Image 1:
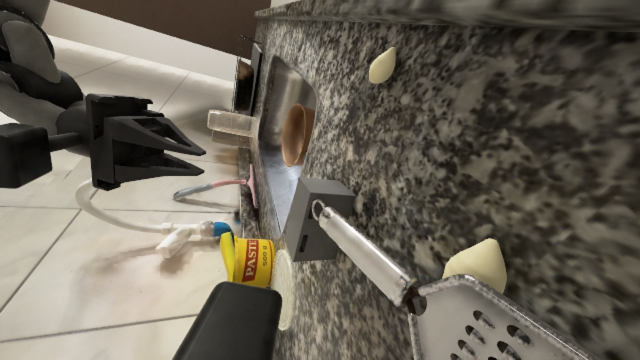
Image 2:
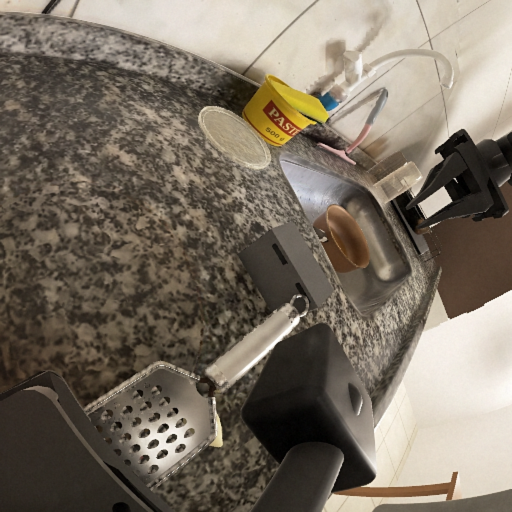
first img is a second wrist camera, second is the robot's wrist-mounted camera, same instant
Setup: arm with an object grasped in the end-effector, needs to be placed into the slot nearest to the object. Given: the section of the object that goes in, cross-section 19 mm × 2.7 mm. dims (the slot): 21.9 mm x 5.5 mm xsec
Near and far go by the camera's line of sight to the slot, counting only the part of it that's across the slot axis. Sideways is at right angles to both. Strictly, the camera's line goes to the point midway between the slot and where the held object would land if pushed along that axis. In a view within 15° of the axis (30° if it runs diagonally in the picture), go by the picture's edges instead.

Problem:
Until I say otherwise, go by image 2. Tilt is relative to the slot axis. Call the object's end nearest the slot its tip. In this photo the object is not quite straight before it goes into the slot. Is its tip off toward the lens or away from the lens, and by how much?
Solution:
Toward the lens, 8.5°
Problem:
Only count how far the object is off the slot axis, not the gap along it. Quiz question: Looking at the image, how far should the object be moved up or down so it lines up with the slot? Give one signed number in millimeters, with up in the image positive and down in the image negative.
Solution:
+6 mm
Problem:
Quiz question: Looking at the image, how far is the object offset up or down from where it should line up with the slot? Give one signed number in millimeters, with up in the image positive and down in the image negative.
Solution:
-6 mm
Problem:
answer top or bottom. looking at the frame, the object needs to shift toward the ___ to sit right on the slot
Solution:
top
